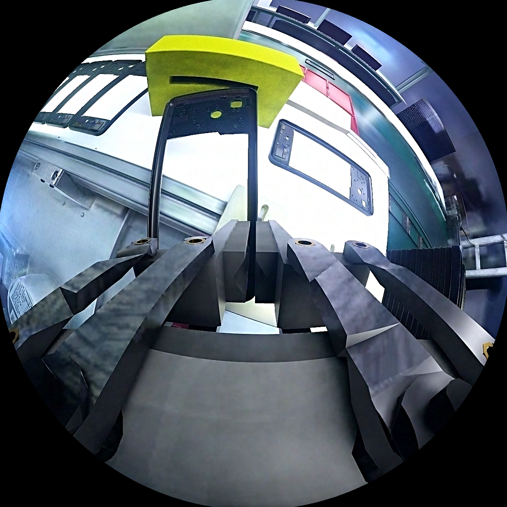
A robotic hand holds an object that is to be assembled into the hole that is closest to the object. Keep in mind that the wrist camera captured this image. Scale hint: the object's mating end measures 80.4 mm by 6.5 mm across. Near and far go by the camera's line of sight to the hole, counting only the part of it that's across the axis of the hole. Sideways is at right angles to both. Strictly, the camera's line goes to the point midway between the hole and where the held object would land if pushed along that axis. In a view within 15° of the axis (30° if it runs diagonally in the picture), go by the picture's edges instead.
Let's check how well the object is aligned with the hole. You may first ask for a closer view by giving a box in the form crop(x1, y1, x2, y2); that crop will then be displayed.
crop(90, 20, 330, 260)
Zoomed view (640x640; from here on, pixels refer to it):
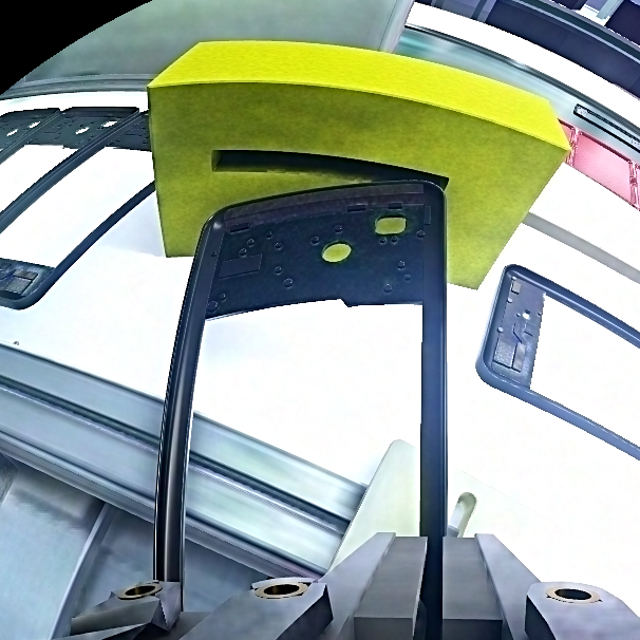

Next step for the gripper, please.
Swing the object's tail end 3° left and 10° toward the camera, pivoting on its leading end. Twist it 19° clockwise, as seen from its tail end. Shift the object 2 mm toward the camera. Then push it straight in.

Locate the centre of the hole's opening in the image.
(329, 166)

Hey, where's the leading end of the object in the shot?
(321, 193)

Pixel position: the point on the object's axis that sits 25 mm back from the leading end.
(313, 244)

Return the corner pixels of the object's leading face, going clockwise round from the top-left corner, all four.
(219, 206), (430, 178), (430, 191), (226, 217)

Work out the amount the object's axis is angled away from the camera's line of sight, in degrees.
43

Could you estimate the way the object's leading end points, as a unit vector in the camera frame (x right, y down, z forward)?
[0.00, -1.00, -0.08]

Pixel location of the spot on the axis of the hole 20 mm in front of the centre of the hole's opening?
(321, 194)

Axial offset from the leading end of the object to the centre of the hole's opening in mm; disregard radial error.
17 mm

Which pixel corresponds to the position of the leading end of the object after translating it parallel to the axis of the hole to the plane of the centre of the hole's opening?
(328, 170)

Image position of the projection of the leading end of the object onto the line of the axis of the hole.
(322, 189)
